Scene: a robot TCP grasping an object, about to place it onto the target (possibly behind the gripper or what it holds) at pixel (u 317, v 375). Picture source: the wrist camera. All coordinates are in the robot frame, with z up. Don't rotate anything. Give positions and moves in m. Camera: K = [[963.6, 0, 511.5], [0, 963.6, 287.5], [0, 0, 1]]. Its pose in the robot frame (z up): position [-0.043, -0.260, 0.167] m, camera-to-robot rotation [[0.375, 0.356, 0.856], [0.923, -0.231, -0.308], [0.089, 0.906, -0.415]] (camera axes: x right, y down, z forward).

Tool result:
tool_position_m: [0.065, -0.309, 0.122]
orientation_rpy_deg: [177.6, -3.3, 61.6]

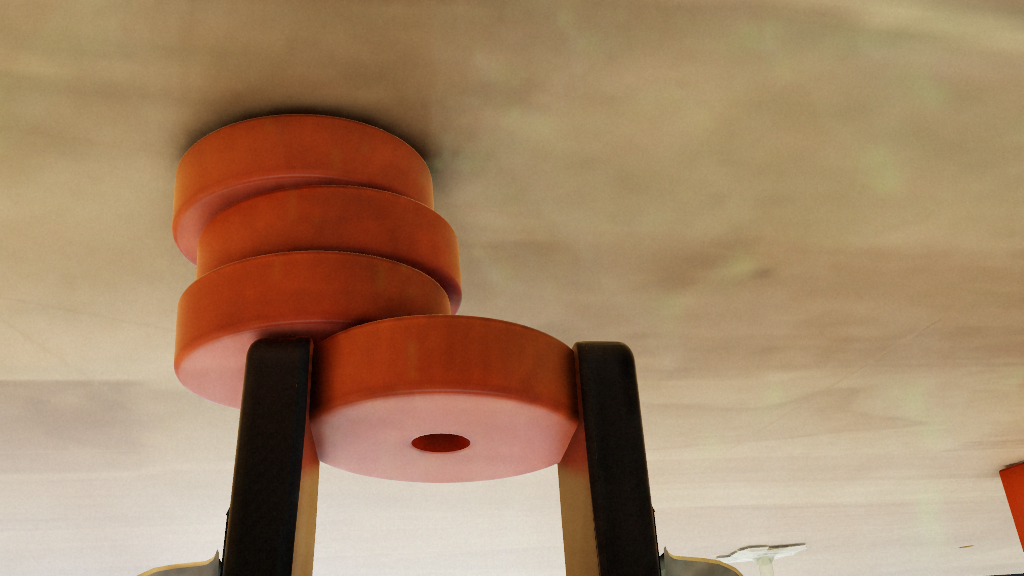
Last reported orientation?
[177.6, -3.3, 61.6]
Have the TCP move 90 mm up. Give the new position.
[0.065, -0.309, 0.212]
